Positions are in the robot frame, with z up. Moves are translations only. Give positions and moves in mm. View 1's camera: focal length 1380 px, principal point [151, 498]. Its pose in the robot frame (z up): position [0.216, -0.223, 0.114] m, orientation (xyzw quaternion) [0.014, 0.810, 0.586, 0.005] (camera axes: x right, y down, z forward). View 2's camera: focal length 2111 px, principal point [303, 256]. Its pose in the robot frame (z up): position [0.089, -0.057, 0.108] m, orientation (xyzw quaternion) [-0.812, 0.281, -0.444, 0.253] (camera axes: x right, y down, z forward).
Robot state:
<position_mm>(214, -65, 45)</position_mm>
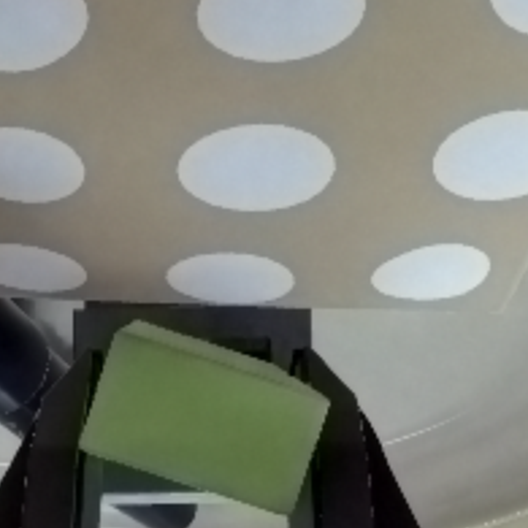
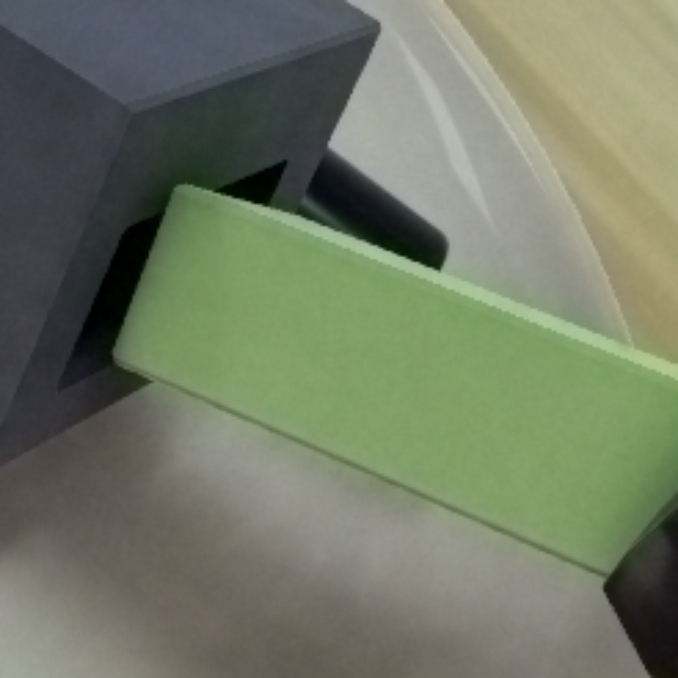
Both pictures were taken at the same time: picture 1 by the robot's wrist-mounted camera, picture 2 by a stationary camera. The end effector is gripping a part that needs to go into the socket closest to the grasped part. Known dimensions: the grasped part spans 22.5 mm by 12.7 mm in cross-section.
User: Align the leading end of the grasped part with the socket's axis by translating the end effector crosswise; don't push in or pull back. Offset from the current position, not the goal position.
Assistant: (0, 0, 0)
